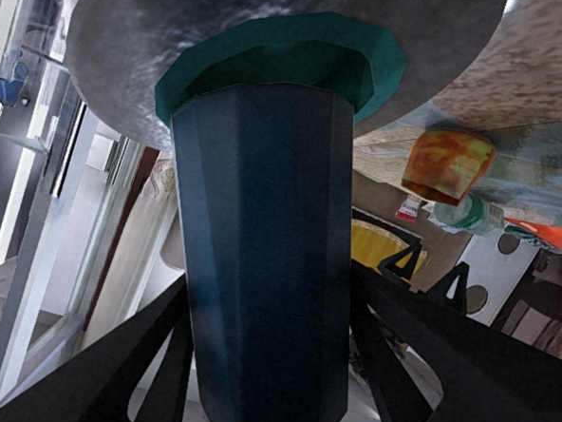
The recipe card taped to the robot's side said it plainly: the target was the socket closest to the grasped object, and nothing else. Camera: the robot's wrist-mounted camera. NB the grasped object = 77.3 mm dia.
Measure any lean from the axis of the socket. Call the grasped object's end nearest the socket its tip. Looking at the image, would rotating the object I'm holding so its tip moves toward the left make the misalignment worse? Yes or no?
No

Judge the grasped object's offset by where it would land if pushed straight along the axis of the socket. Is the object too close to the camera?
No.

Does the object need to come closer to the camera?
Yes.

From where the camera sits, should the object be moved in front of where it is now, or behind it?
in front

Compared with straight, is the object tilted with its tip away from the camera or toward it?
It's tilted with its tip toward the camera.

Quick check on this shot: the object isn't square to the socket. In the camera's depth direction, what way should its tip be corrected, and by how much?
Away from the camera, 3°

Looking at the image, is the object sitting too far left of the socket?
Yes

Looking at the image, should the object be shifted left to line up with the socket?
No
